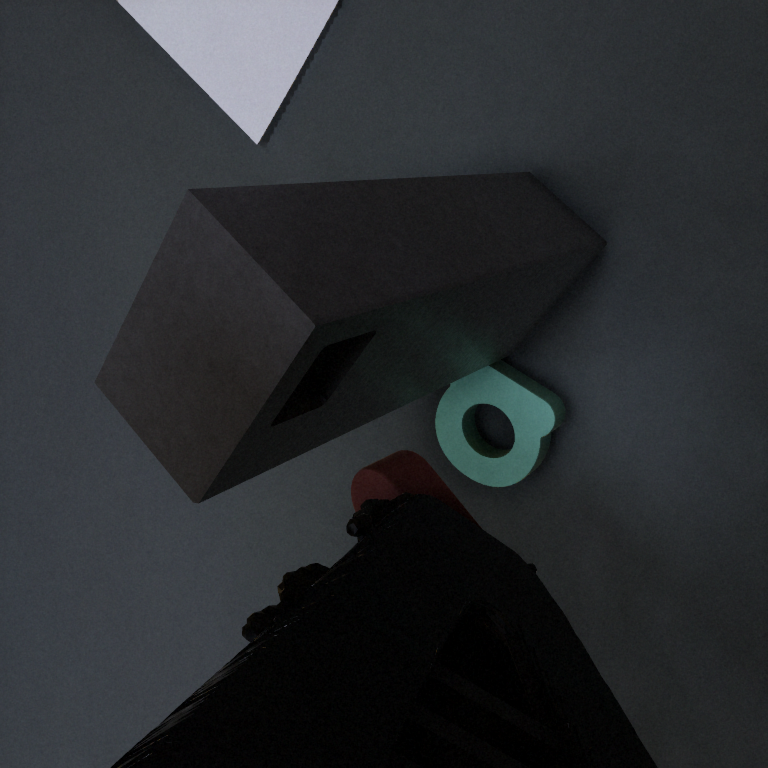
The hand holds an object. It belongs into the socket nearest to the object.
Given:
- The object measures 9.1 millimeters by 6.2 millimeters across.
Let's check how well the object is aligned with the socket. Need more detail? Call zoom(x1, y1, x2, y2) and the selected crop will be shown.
zoom(110, 250, 400, 540)
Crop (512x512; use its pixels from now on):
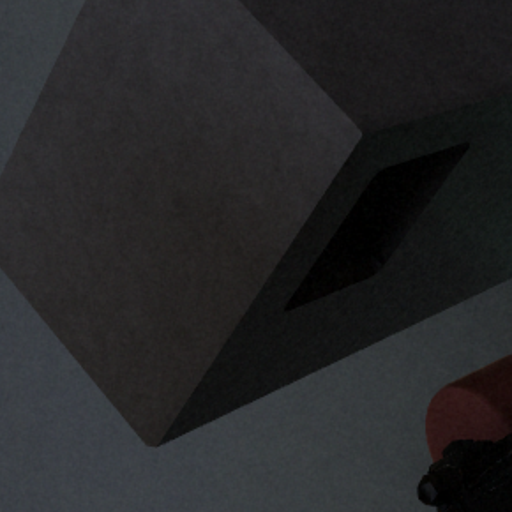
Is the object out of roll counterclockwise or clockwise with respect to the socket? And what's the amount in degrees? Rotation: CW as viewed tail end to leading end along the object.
Counterclockwise, 14°
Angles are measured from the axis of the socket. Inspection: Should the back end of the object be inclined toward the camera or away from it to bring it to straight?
The back end should be inclined 6° away from the camera.
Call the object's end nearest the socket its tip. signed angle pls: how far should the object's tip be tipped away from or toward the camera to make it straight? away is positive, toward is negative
-6°
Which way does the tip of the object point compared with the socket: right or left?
Right
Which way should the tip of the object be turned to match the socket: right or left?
Left
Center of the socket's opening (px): (377,226)
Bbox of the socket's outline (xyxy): [279, 139, 474, 315]
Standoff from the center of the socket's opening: 12 mm
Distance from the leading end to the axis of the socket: 3 mm
